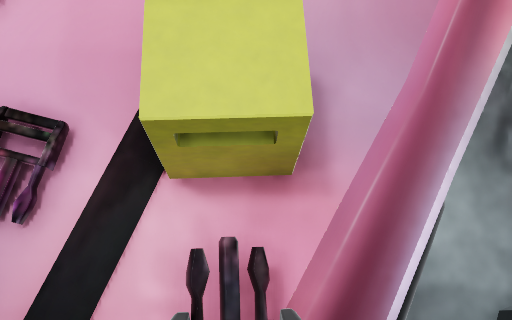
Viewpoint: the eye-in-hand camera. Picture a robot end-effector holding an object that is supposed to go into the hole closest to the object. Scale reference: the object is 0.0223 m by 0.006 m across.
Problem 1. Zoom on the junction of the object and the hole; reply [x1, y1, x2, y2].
[80, 20, 380, 320]
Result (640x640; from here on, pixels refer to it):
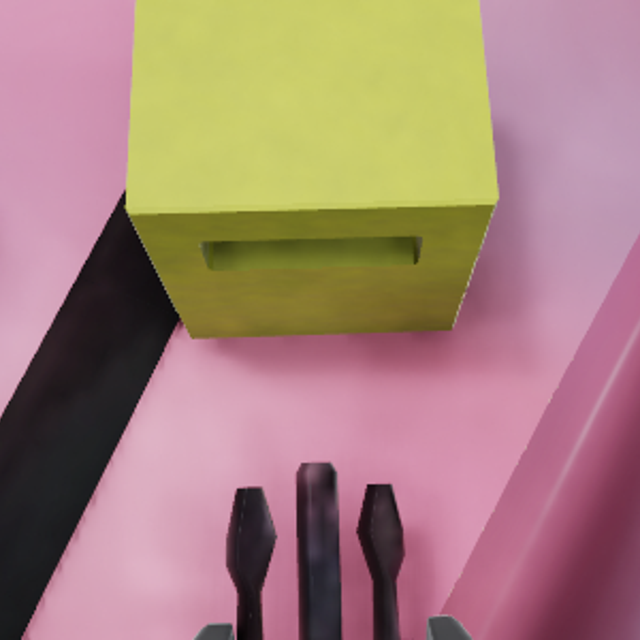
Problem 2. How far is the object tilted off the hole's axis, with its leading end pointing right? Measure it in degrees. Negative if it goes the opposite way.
0
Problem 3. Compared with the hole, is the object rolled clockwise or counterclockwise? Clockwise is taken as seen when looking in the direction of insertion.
clockwise
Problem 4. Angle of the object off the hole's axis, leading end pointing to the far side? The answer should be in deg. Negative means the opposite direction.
-7
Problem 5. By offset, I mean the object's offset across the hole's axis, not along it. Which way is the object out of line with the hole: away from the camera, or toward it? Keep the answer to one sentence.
It is out of line away from the camera.
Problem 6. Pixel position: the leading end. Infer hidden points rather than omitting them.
x=316, y=462
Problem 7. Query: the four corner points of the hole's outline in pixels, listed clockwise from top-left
x=198, y=241, x=423, y=235, x=417, y=264, x=208, y=271
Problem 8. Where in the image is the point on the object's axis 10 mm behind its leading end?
x=318, y=552
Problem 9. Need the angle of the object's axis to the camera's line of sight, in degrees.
87
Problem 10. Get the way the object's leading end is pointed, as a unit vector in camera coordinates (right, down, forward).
[-0.04, -0.98, 0.22]
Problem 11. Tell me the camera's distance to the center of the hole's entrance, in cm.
10.9 cm
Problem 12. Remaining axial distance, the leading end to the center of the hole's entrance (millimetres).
22.8 mm
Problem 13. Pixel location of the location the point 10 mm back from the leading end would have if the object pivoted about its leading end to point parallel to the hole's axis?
x=318, y=552
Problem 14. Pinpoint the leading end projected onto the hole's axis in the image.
x=317, y=449
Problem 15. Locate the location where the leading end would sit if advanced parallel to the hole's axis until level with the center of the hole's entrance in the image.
x=312, y=278
